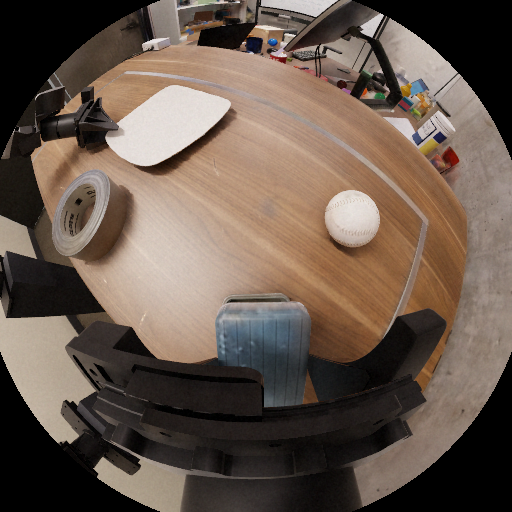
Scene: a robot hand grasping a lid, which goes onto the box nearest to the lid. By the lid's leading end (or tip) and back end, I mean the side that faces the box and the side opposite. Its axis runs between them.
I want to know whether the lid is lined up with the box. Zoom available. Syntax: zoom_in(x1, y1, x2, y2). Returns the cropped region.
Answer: zoom_in(120, 240, 350, 470)
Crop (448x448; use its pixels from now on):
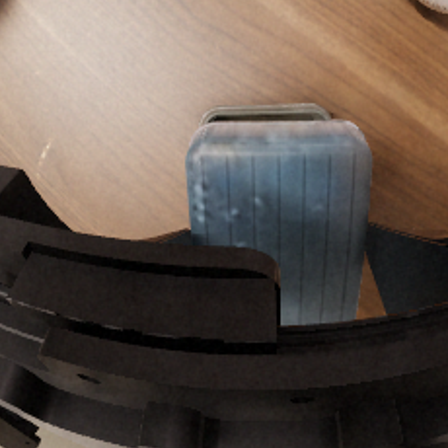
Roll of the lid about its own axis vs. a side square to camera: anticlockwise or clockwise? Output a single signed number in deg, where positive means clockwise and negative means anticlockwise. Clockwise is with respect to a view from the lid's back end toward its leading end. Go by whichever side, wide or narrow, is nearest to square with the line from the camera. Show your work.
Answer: Across its leading end, its midline runs from [196, 237] to [359, 234]
Square to the camera, that would run from [196, 240] to [359, 232]
So it's rolled about 2° clockwise
Final answer: +2
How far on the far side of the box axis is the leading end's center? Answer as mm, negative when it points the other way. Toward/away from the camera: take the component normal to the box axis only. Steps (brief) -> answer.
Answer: Leading end at [278, 239], box at [269, 208]
Gap along the axis ≈ 39.7 mm
Pushed straight on, it lands at [270, 214]
Its miss has a component of 6.8 px further from the camera
Scale that way ≈ 1.59 px/mm
Offset = 6.8 / 1.59 = 4.3 mm
Final answer: +4.3
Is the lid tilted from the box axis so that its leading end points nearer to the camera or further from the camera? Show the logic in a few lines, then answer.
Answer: Leading end at [278, 239]
20 mm back along its center line: [279, 263]
If it were straight, that would be at [283, 256]
The difference has a component of 5.9 px further from the camera
At about 2.0 px/mm, that's 5.9 / 2.0 = 3.0 mm
Its back end leans asin(3.0 / 20) = 9° that way, so its leading end points nearer to the camera
Final answer: Nearer
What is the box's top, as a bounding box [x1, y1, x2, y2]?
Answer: [201, 108, 330, 293]
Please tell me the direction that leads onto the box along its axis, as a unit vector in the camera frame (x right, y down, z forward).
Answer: [-0.08, 0.18, 0.98]
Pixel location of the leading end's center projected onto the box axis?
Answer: [276, 231]
